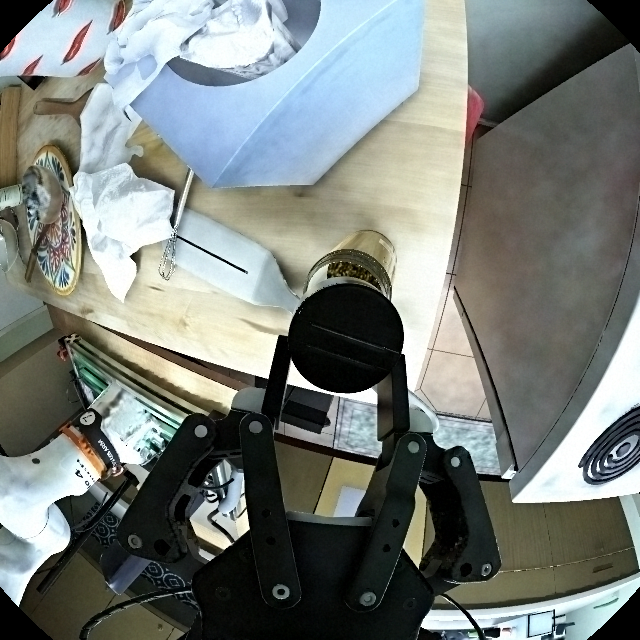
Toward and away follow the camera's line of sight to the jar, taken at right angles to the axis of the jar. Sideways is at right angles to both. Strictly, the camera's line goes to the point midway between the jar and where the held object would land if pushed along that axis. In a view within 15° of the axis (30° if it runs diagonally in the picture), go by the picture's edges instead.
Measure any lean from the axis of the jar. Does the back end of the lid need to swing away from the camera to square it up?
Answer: Yes
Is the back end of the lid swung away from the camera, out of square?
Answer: No
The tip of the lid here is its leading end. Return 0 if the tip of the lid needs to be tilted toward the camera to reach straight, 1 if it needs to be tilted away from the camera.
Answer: 0
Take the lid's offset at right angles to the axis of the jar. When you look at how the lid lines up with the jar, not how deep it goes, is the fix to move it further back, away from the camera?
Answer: No
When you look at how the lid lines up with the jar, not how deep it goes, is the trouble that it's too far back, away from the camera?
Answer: Yes
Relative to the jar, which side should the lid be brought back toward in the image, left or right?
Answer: Left
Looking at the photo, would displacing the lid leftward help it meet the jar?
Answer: Yes
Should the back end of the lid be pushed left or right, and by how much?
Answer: Left, 11°
